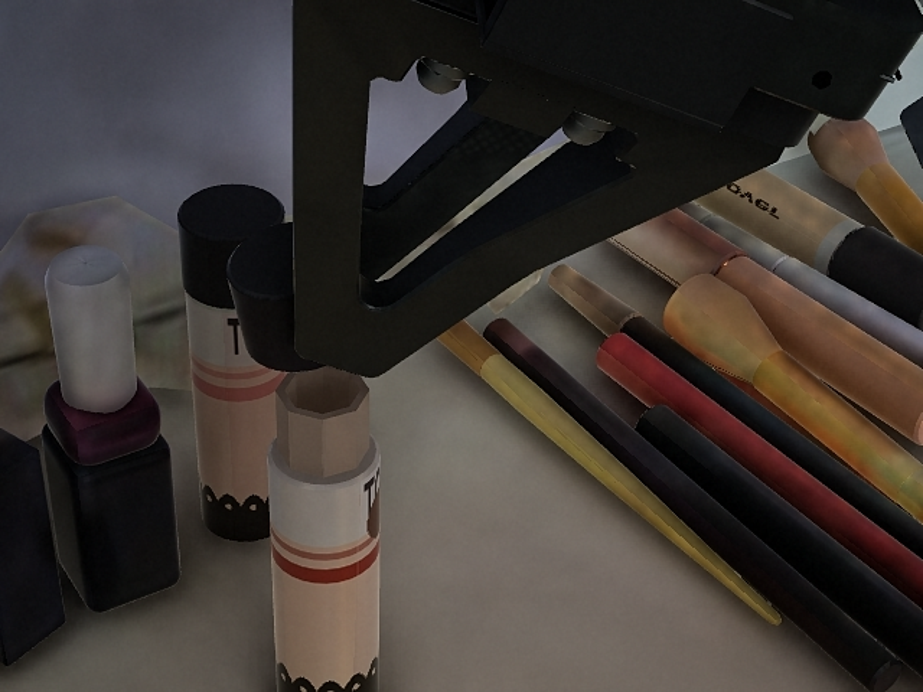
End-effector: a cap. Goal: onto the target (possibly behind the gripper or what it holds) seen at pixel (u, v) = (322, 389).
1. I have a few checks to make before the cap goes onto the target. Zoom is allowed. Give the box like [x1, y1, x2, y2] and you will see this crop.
[160, 190, 460, 490]
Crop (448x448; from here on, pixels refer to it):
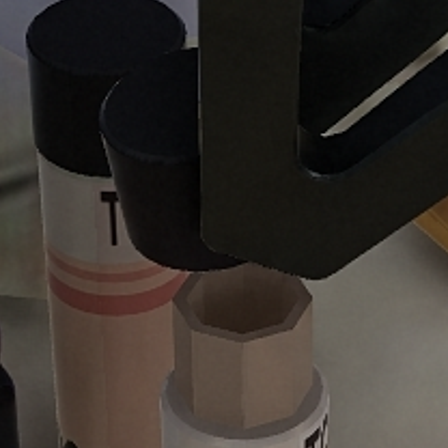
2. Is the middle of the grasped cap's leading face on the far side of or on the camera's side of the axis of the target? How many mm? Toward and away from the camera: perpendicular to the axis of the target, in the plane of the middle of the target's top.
Far side, 3.2 mm
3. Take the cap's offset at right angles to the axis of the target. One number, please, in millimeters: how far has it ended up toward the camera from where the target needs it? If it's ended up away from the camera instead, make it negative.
-3.2 mm
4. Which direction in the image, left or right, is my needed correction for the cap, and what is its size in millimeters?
Right, 2.6 mm
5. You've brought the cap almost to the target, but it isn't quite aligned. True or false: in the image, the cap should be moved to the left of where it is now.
False
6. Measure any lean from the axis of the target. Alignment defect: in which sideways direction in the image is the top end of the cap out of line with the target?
Left
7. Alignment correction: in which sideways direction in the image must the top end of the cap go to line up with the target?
Right
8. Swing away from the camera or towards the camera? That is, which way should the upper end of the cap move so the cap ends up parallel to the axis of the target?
Away
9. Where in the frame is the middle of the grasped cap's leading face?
[217, 215]
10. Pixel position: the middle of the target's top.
[243, 298]
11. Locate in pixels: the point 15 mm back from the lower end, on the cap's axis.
[192, 107]
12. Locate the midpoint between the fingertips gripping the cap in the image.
[263, 181]
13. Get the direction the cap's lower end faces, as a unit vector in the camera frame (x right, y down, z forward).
[0.12, 0.75, 0.65]
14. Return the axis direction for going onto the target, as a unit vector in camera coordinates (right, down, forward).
[-0.03, 0.80, 0.60]
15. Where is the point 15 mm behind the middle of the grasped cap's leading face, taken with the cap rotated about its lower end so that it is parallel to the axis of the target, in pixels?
[214, 100]
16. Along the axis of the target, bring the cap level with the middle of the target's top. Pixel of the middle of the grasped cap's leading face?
[219, 280]
